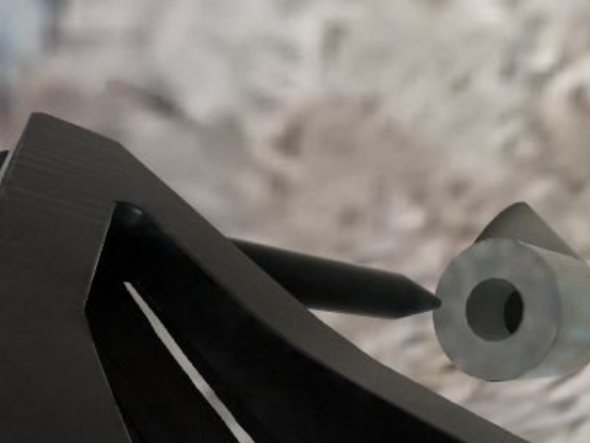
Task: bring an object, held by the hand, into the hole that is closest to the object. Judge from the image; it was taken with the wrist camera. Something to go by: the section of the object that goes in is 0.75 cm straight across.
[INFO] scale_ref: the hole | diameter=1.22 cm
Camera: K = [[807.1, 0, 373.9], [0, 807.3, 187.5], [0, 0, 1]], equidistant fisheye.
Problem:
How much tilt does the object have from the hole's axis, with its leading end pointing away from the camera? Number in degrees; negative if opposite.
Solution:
-5

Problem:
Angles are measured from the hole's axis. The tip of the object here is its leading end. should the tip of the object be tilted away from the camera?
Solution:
yes

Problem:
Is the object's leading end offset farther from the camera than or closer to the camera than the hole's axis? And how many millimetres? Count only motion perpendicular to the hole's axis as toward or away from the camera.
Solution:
0 mm

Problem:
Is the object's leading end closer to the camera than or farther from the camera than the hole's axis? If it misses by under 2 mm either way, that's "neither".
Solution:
neither
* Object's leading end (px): [442, 303]
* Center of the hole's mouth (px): [494, 309]
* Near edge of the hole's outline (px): [523, 312]
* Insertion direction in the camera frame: [0.55, 0.18, 0.82]
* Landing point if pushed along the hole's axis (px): [493, 309]
